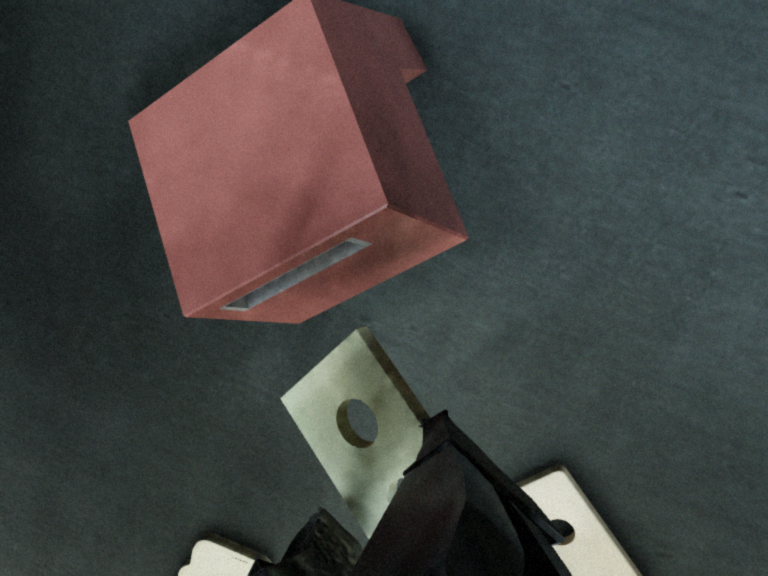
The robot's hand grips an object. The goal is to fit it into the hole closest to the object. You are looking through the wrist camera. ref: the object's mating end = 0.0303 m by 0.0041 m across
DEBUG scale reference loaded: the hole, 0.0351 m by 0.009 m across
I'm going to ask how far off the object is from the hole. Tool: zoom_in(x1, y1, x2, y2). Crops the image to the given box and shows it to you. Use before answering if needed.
zoom_in(130, 216, 490, 576)
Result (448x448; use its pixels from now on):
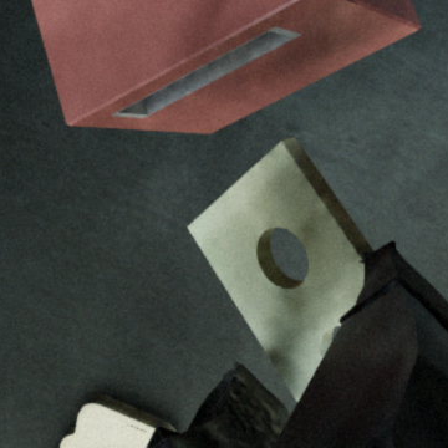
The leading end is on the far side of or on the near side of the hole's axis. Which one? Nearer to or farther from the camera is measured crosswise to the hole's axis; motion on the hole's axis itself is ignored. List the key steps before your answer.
Leading end at [238, 182], hole at [204, 75]
Gap along the axis ≈ 20.5 mm
Pushed straight in, it lands at [204, 79]
Its miss has a component of 3.7 px to the far side
Scale that way ≈ 1.64 px/mm
Offset = 3.7 / 1.64 = 2.3 mm
Final answer: Far side
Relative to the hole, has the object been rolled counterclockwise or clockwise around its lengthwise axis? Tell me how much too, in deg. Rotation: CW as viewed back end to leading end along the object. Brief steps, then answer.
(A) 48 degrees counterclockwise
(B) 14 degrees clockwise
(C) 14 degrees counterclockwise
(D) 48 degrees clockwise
Across its leading end, its midline runs from [193, 223] to [287, 137]
Matched to the hole, that would run from [181, 228] to [298, 134]
So it's rolled about 14° counterclockwise
Final answer: C
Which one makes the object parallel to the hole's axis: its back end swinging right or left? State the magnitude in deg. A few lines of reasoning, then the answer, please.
Leading end at [238, 182]
20 mm back along its center line: [299, 276]
If it were straight, that would be at [273, 290]
The difference has a component of 28.7 px right
At about 5.74 px/mm, that's 28.7 / 5.74 = 5.0 mm
Its back end leans asin(5.0 / 20) = 14° that way, so its leading end points left
Final answer: Left, 14 degrees
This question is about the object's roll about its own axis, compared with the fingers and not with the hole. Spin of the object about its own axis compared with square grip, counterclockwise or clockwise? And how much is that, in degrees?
Counterclockwise, 13 degrees
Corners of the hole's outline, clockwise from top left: [117, 112], [269, 30], [293, 37], [147, 115]
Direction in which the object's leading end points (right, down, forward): [-0.56, -0.80, 0.22]
